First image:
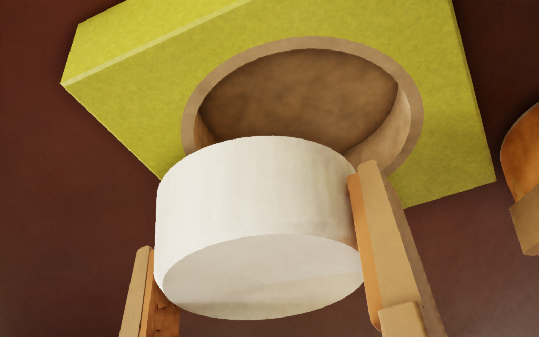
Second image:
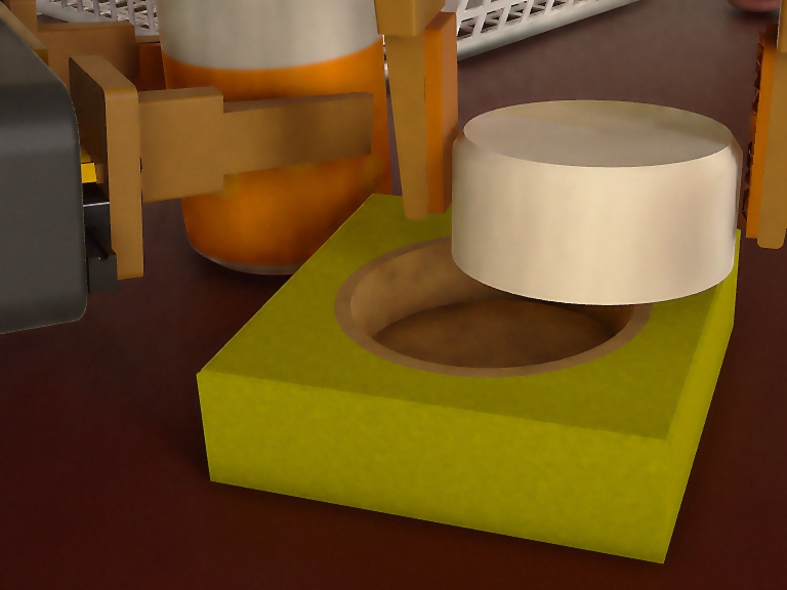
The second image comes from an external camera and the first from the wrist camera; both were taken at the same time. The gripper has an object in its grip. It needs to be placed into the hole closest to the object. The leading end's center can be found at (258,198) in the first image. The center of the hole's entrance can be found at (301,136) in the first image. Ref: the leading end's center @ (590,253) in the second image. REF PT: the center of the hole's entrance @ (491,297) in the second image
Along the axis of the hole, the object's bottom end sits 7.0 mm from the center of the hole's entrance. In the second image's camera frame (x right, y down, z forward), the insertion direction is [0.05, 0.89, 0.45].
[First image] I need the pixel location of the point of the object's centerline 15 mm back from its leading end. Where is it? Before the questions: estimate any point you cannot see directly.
(263,251)
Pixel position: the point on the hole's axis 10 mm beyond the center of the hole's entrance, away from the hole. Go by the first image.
(305,167)
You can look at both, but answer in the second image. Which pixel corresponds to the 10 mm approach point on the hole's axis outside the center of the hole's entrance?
(491,248)
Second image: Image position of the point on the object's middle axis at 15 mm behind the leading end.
(594,175)
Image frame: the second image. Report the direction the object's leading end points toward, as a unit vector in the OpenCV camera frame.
[0.01, 0.93, 0.37]
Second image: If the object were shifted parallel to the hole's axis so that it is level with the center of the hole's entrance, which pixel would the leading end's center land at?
(589,287)
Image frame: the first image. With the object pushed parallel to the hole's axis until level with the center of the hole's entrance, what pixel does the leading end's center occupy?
(257,177)
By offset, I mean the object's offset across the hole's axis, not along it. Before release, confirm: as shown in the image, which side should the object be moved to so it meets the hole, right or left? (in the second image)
Left
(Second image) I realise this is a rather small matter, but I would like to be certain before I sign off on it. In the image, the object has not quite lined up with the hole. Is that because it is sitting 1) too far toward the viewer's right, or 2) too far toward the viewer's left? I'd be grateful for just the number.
1
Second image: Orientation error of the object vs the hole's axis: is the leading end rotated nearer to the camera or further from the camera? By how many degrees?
nearer, 5.4°
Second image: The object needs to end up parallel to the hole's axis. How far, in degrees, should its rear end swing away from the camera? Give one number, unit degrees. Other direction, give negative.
-5.4
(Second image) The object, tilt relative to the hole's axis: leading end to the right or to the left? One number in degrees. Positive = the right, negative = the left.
-1.7
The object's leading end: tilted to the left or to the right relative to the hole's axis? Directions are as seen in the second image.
left
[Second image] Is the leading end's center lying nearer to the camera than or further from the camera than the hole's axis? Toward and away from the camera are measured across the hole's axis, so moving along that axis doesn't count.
further
